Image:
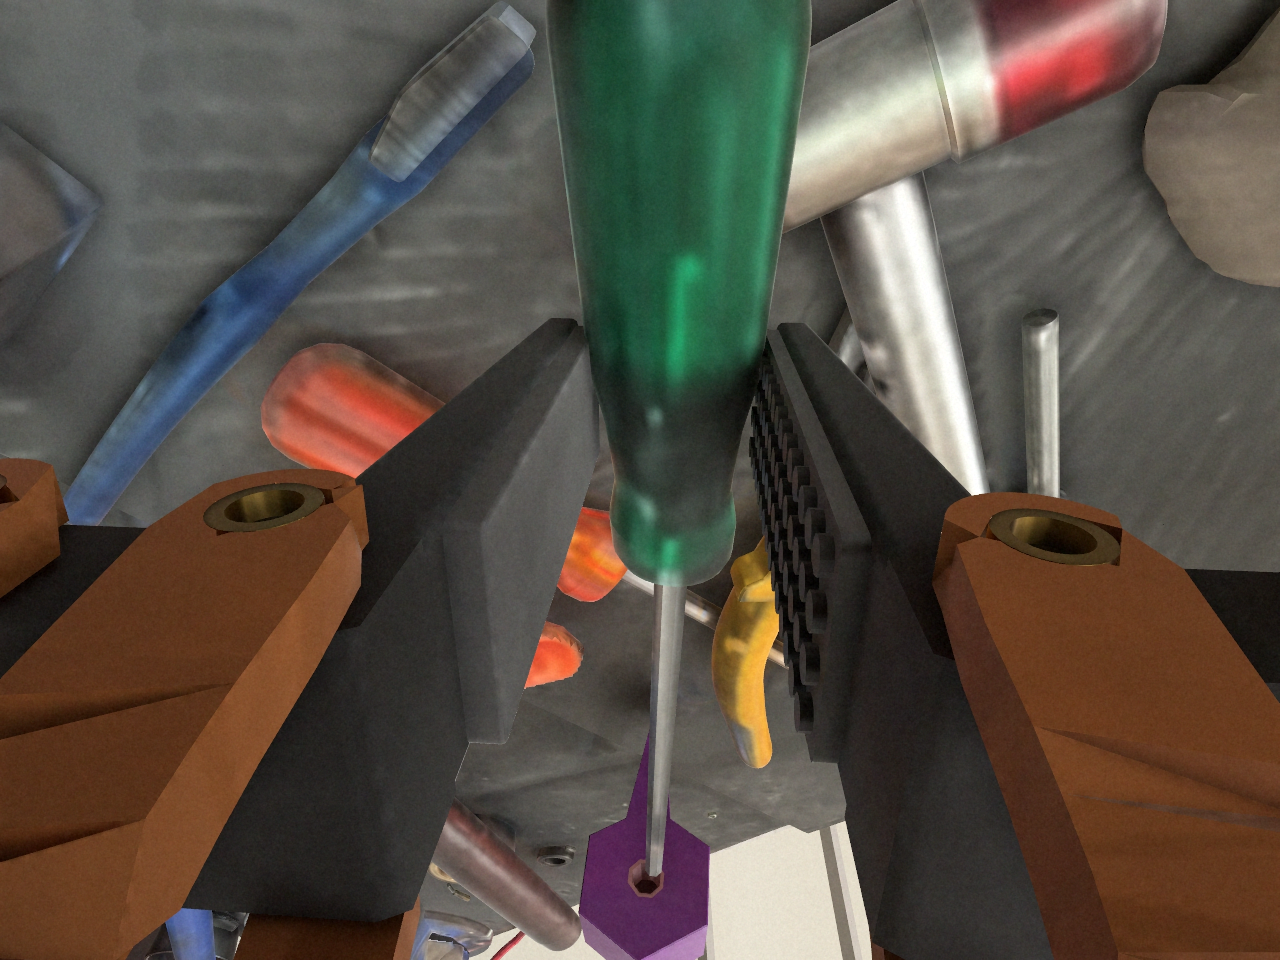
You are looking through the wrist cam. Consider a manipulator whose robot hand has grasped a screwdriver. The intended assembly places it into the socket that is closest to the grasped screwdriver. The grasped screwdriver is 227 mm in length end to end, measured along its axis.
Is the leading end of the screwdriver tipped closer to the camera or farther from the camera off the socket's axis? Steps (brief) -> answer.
If it were straight, the screwdriver would be seen about 19° from end-on
It's seen about 22° from end-on
Its tail end leans 22 - 19 = 3° farther from the camera, so its leading end points closer to the camera
=> closer
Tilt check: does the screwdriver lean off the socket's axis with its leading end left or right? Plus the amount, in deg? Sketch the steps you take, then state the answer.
Leading end at (653, 868)
50 mm back along its center line: (654, 784)
If it were straight, that would be at (652, 796)
The difference has a component of 2.1 px right
At about 3.98 px/mm, that's 2.1 / 3.98 = 0.5 mm
Its tail end leans asin(0.5 / 50) = 1° that way, so its leading end points left
=> left, 1°
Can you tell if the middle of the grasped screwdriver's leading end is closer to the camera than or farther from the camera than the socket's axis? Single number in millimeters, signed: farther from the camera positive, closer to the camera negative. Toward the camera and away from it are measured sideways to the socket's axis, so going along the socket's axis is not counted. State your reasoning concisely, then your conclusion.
Leading end at (653, 868), socket at (645, 878)
Gap along the axis ≈ 22.3 mm
Pushed straight in, it lands at (654, 894)
Its miss has a component of 16.3 px closer to the camera
Scale that way ≈ 3.41 px/mm
Offset = 16.3 / 3.41 = 4.8 mm
=> -4.8
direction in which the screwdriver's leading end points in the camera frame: [0.01, 0.77, 0.64]
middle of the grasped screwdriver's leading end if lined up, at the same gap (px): (645, 851)
